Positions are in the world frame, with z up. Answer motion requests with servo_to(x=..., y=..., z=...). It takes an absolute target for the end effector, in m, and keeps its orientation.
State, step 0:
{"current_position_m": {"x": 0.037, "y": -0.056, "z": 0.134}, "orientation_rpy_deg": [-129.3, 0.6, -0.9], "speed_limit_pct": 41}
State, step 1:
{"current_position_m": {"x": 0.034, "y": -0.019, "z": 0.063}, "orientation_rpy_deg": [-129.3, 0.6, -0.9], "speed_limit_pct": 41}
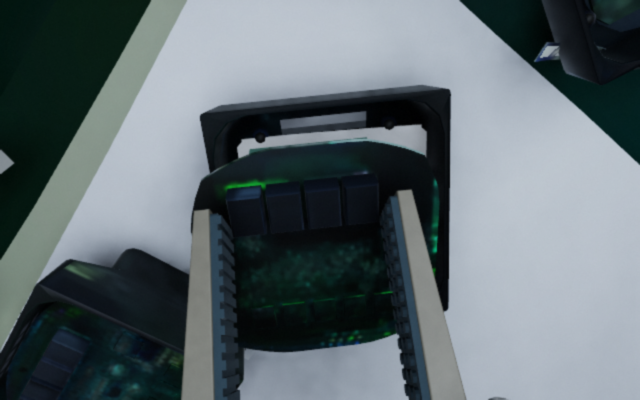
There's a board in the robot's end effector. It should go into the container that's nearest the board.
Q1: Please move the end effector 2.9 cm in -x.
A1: servo_to(x=0.005, y=-0.019, z=0.063)
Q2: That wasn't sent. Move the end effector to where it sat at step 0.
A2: servo_to(x=0.037, y=-0.056, z=0.134)
